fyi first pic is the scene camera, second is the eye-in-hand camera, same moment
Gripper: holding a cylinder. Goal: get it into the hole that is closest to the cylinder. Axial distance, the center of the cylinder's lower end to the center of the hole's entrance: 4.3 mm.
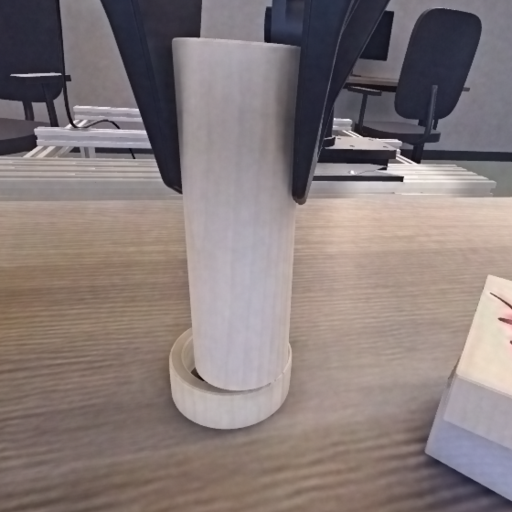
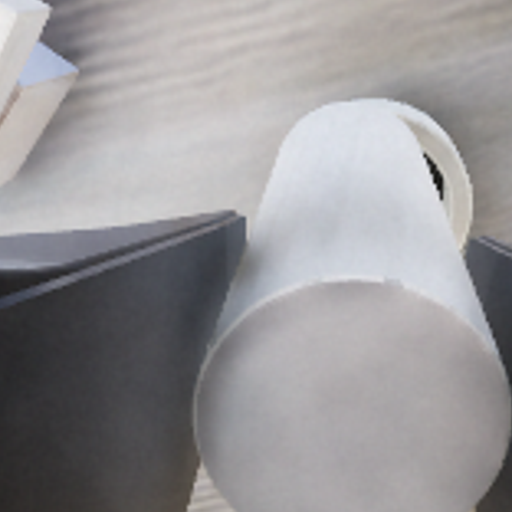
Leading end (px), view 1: (241, 357)
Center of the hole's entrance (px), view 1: (232, 350)
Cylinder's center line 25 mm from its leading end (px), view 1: (241, 291)
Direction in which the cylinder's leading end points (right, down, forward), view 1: [-0.06, 0.90, 0.43]
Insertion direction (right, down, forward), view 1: [-0.08, 0.89, 0.44]
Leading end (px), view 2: (350, 175)
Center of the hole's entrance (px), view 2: (371, 209)
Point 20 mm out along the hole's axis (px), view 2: (372, 240)
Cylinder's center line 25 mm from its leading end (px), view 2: (350, 212)
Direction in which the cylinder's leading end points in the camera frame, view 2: [0.00, -0.27, 0.96]
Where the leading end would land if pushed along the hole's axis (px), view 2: (351, 170)
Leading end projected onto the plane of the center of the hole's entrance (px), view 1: (241, 367)
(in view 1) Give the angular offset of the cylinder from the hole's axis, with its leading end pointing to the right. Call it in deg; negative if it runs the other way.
1
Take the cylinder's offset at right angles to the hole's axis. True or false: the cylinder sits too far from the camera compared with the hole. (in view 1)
False
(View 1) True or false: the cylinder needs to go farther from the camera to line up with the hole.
True
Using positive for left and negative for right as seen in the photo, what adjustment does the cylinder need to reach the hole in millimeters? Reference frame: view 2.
-4.4 mm
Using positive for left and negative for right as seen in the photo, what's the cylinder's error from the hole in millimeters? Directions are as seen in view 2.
+4.4 mm
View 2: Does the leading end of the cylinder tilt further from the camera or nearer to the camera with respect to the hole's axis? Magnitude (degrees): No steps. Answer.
1 deg nearer
